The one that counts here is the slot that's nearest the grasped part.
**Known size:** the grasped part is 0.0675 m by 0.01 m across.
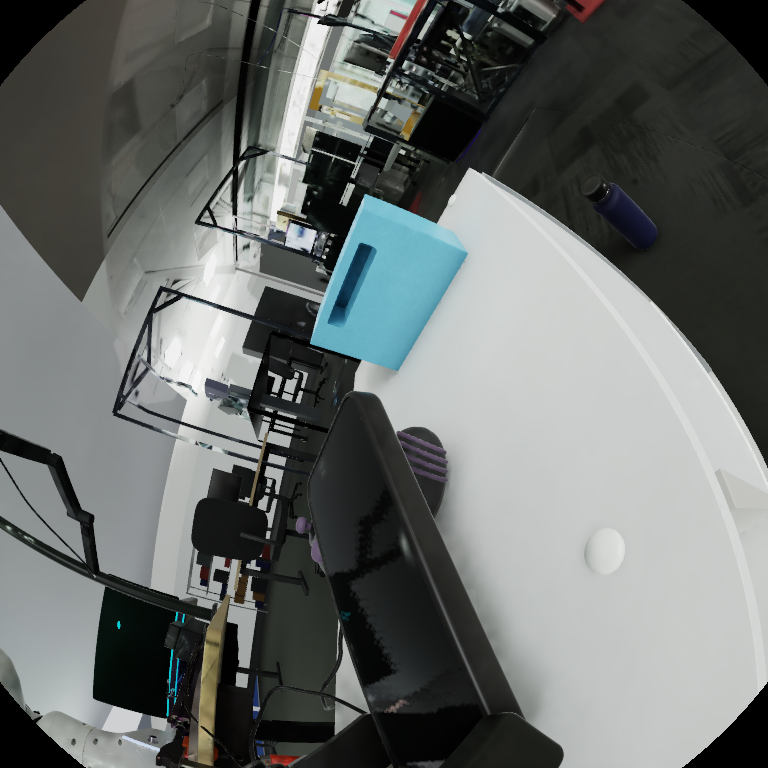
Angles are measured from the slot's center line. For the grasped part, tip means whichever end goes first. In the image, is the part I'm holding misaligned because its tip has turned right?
No
